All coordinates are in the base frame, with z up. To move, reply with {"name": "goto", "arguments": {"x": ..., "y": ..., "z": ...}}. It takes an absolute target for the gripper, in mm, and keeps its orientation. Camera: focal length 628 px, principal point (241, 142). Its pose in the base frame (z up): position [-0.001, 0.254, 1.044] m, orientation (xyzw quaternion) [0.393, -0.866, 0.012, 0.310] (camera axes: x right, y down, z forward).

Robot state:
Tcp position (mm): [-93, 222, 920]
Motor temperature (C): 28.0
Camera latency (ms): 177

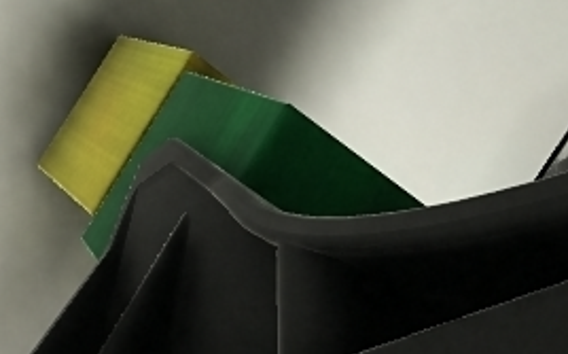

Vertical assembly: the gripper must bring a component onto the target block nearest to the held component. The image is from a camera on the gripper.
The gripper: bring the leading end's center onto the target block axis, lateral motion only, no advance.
{"name": "goto", "arguments": {"x": -92, "y": 216, "z": 920}}
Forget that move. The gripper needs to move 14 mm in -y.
{"name": "goto", "arguments": {"x": -93, "y": 208, "z": 920}}
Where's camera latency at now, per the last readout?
177 ms
